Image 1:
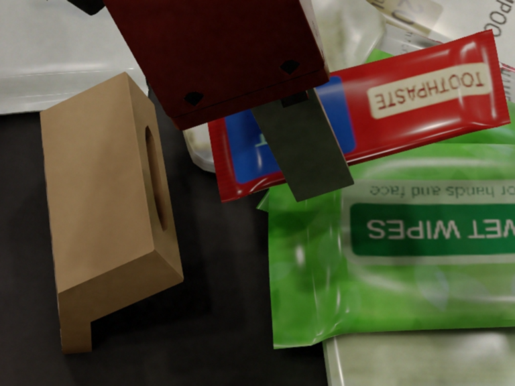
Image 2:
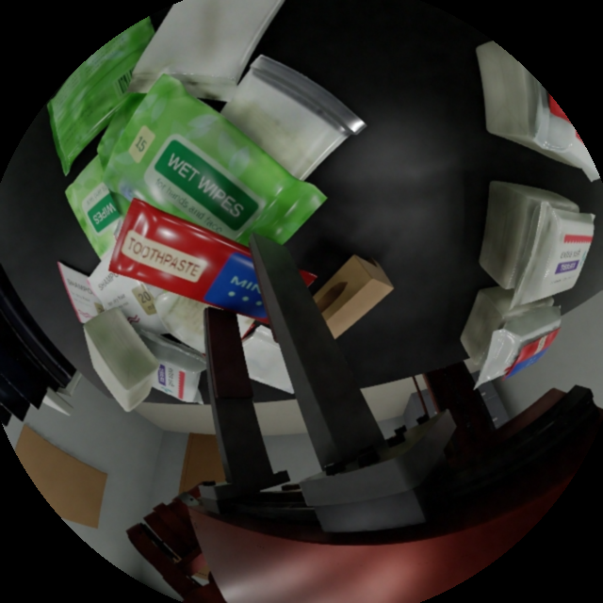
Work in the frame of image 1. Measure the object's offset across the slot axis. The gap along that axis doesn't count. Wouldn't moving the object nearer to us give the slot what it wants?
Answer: Yes
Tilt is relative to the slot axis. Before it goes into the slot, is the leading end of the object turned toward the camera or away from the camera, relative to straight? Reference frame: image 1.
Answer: toward
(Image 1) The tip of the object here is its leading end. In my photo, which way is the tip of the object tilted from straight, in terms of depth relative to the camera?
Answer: Toward the camera
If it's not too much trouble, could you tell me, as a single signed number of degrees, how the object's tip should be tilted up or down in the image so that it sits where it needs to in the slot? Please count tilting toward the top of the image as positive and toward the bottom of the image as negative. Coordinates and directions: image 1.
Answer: -9.2°
